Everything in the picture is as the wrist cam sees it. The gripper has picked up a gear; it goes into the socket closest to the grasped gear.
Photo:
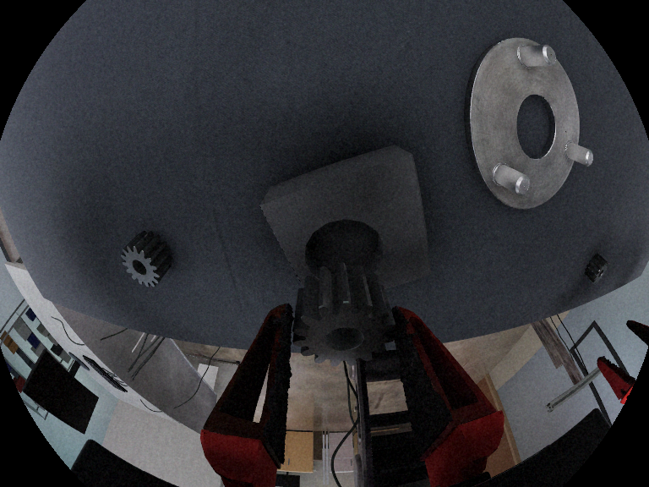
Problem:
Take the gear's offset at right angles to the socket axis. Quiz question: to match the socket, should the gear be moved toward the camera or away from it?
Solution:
Toward it
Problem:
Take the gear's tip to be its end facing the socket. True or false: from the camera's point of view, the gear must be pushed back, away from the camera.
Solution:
False
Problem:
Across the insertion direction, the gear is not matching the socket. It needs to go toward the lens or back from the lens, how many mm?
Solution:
Toward the lens, 3.8 mm.
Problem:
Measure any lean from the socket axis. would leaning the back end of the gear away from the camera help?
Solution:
yes
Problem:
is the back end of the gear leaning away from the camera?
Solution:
no
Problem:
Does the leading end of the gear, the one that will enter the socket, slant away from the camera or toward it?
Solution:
away
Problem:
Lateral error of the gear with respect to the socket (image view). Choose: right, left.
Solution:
Left
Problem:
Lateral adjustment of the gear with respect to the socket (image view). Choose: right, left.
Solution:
Right
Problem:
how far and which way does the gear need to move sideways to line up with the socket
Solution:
4.4 mm right
